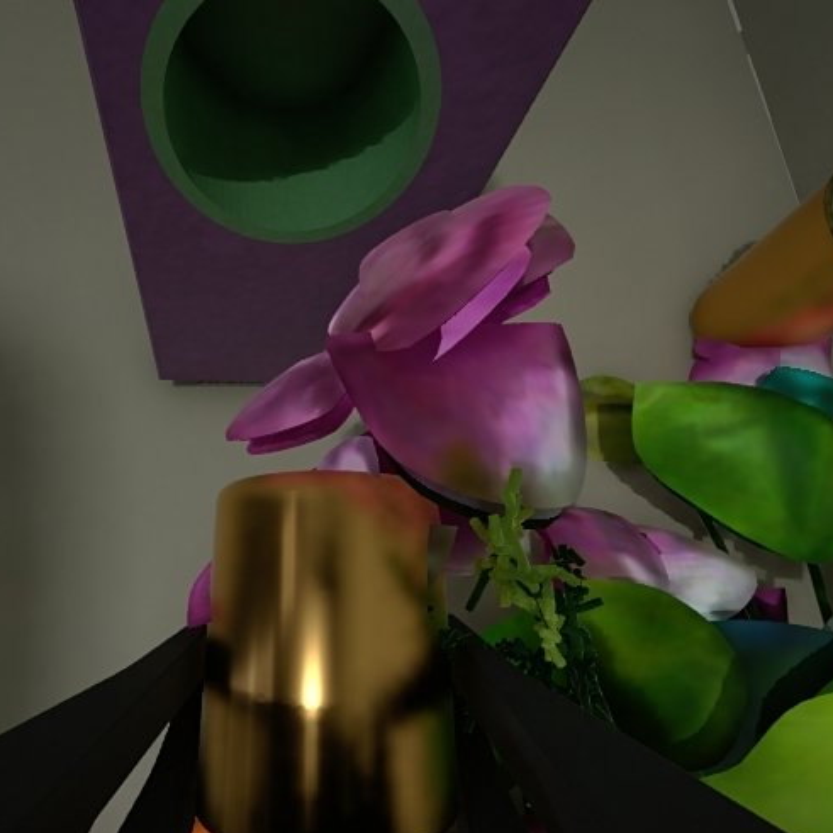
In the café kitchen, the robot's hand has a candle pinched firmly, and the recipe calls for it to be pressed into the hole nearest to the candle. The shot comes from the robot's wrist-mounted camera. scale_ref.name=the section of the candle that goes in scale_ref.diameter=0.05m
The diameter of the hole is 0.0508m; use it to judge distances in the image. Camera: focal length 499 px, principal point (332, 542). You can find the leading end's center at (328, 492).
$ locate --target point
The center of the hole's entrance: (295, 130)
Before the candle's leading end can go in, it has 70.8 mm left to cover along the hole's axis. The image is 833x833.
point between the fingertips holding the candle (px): (330, 632)
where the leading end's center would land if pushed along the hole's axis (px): (302, 210)

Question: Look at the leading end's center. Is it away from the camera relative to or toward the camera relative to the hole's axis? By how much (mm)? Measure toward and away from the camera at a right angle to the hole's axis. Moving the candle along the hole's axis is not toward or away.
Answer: away, 19 mm

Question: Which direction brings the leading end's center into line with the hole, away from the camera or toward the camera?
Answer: toward

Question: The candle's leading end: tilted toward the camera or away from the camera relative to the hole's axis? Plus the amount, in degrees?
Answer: toward, 5 degrees

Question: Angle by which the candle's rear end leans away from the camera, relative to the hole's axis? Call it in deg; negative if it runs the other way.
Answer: 5

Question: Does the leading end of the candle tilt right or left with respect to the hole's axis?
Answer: right
